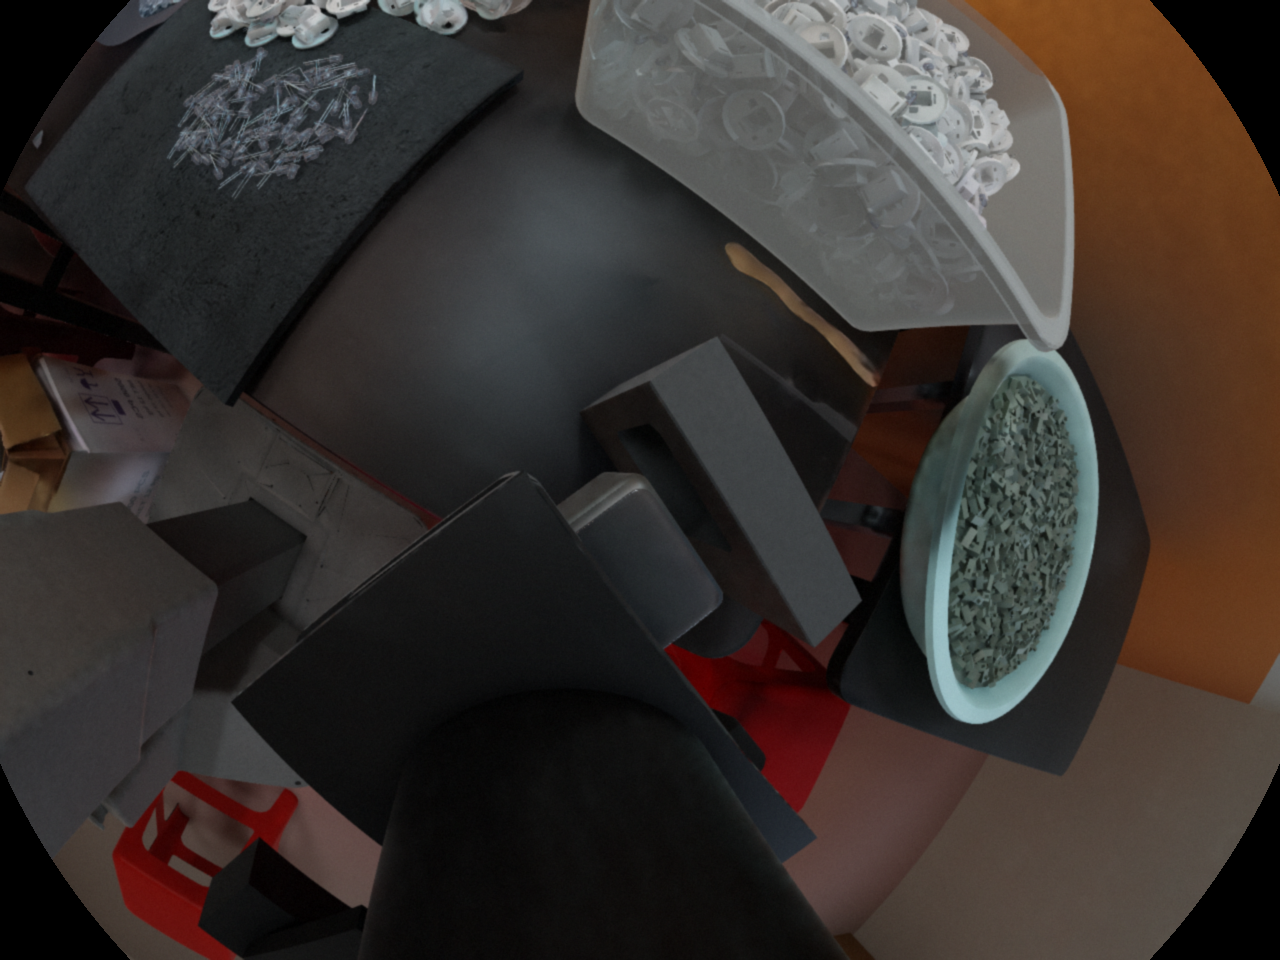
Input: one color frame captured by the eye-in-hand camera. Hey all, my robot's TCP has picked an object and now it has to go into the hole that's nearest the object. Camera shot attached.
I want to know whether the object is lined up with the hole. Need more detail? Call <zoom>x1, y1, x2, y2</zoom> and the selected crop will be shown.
<zoom>590, 350, 940, 700</zoom>
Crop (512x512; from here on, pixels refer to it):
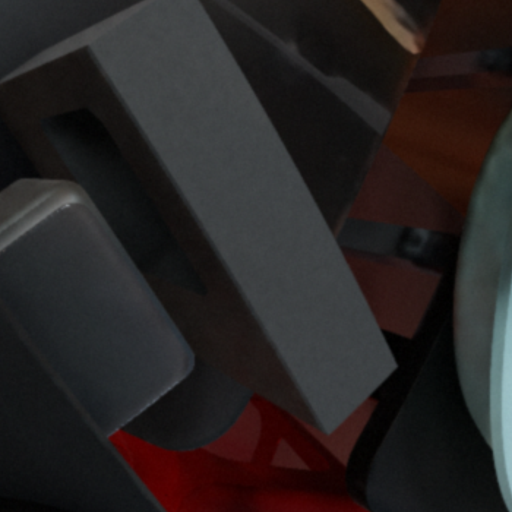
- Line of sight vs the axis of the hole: 76°
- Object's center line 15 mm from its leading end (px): [61, 300]
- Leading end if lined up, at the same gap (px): [76, 233]
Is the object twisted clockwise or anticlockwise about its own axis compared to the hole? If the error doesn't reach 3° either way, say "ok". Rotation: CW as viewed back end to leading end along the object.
ok
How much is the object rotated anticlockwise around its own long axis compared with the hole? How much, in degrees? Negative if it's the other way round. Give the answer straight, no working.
1
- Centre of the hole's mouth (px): [117, 201]
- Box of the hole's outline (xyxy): [33, 107, 218, 304]
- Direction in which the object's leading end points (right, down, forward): [0.78, -0.59, 0.21]
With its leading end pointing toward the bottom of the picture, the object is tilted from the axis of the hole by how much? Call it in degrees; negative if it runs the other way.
0
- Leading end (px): [109, 262]
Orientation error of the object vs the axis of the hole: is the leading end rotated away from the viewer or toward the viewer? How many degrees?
0°
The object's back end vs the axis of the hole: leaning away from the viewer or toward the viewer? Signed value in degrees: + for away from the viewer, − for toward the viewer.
0
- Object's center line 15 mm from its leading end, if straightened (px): [60, 300]
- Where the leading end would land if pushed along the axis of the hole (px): [152, 228]
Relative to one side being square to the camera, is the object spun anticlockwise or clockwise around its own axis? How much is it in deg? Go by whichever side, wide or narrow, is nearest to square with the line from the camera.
19° clockwise
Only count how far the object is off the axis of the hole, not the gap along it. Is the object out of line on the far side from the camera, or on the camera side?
On the camera side, 12 mm.
